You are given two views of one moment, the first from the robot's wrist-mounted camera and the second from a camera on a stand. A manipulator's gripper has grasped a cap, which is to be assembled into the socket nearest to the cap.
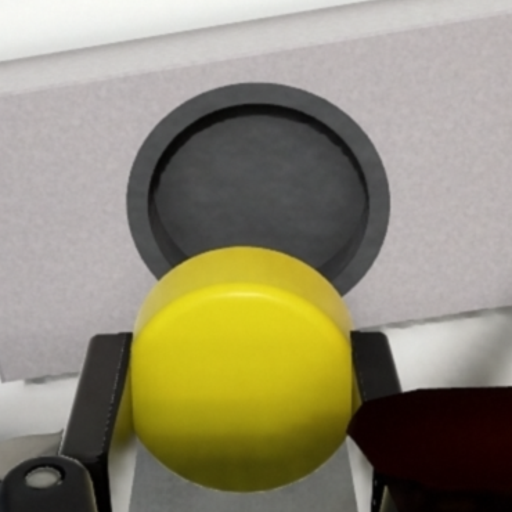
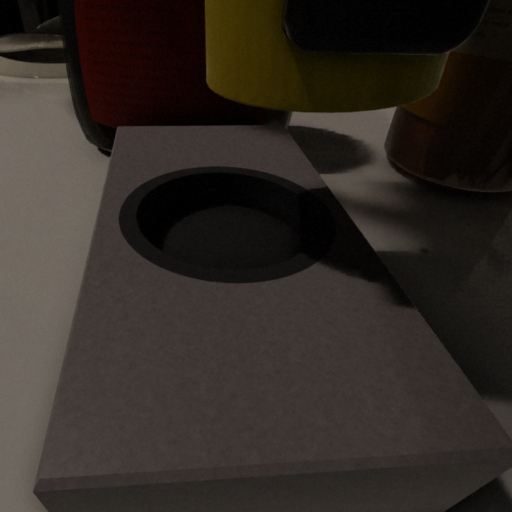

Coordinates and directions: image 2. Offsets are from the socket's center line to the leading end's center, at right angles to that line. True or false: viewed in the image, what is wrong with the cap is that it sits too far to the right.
True

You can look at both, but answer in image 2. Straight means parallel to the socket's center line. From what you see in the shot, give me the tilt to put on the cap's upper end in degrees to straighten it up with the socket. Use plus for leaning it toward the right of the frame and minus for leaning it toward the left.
3.6°

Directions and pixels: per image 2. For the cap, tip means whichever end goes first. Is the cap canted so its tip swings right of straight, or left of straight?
Right
